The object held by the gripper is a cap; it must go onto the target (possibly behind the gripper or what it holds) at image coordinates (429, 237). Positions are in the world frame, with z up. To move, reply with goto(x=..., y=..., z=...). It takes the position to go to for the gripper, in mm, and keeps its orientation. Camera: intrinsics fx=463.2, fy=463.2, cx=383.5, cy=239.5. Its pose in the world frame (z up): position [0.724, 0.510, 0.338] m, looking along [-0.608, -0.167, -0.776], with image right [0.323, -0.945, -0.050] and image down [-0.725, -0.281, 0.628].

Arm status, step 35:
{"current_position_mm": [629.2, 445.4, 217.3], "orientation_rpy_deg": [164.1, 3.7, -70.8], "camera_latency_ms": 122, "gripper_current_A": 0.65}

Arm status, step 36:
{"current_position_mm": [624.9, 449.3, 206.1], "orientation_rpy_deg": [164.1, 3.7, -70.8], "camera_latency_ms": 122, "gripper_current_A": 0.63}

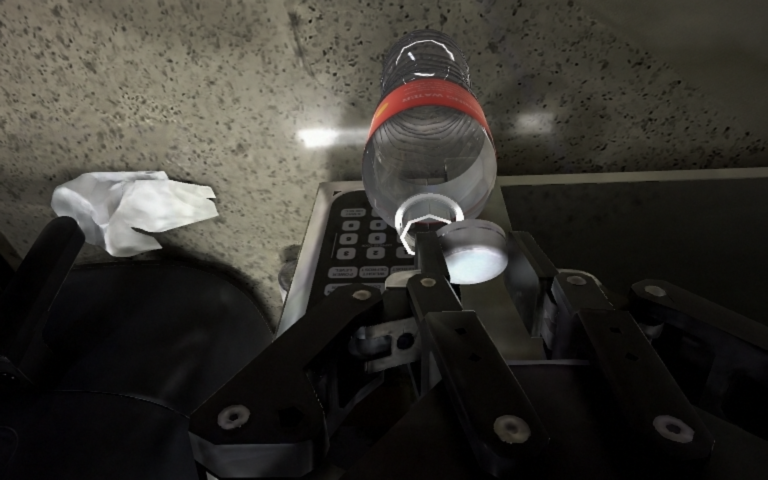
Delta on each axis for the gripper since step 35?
[-4.3, 3.9, -11.2]
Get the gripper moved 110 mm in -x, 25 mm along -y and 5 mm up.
goto(x=514.9, y=424.3, z=211.1)
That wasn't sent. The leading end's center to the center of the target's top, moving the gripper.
goto(x=613.8, y=459.7, z=196.1)
